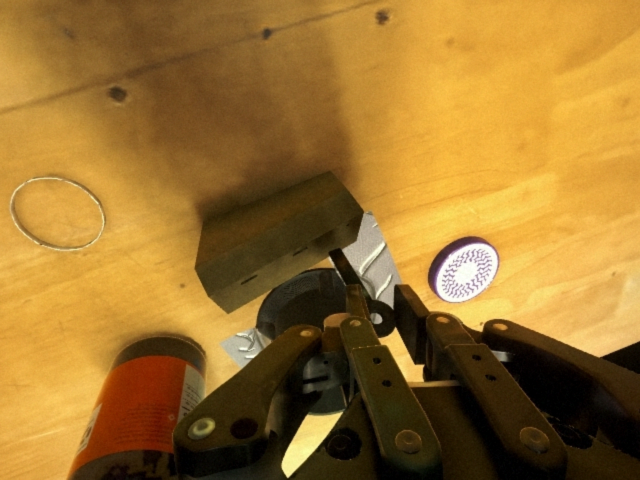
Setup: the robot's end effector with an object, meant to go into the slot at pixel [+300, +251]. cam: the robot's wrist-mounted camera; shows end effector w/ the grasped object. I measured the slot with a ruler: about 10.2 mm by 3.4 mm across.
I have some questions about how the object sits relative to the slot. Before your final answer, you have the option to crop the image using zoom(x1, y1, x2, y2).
zoom(260, 210, 370, 320)
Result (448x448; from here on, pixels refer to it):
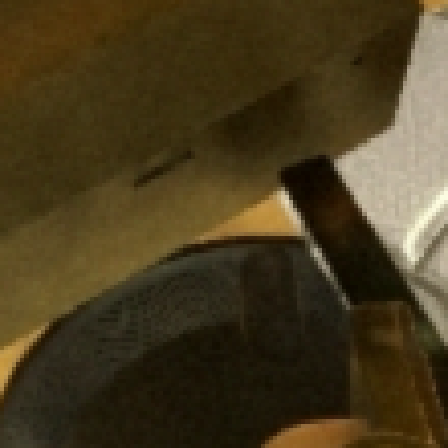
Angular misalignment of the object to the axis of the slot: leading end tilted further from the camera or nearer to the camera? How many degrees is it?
12° further
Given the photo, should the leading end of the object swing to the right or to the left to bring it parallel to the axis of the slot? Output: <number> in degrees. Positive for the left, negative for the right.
+3
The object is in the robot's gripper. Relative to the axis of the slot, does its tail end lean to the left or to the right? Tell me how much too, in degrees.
3° left
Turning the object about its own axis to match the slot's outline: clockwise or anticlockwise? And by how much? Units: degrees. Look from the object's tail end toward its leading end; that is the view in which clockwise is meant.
Hard to tell from this view: somewhere between 1° anticlockwise and 34° anticlockwise. I'd look again from closer, or from another side.
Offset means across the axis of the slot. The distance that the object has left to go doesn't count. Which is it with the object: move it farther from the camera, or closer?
Move it closer to the camera, 7.9 mm.
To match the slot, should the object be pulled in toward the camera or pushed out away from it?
Pulled in
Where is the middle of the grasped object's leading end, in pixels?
[301, 161]
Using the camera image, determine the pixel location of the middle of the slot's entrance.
[164, 168]
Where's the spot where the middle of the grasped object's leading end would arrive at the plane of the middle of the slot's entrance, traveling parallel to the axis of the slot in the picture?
[272, 120]
